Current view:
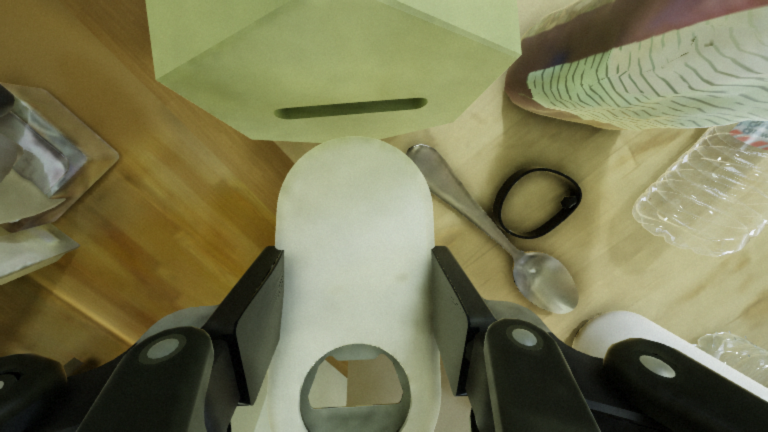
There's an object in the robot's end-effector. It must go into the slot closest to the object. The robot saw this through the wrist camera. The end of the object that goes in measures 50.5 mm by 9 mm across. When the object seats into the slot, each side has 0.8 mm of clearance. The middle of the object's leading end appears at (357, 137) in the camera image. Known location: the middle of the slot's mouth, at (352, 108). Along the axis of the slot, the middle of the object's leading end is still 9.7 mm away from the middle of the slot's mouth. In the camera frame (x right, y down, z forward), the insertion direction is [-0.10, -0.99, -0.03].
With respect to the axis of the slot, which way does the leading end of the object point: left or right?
Right
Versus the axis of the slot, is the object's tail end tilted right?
No
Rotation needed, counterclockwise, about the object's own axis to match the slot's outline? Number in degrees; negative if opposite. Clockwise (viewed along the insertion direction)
1
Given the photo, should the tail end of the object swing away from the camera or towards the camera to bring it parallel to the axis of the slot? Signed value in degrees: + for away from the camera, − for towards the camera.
12
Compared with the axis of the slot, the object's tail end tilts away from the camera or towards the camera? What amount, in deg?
Towards, 12°
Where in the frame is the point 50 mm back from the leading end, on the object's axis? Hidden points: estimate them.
(356, 288)
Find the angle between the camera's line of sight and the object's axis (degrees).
63°
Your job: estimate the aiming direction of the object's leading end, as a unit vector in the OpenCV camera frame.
[-0.02, -0.98, 0.18]
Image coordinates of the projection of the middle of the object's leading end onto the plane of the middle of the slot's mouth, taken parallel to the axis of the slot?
(353, 109)
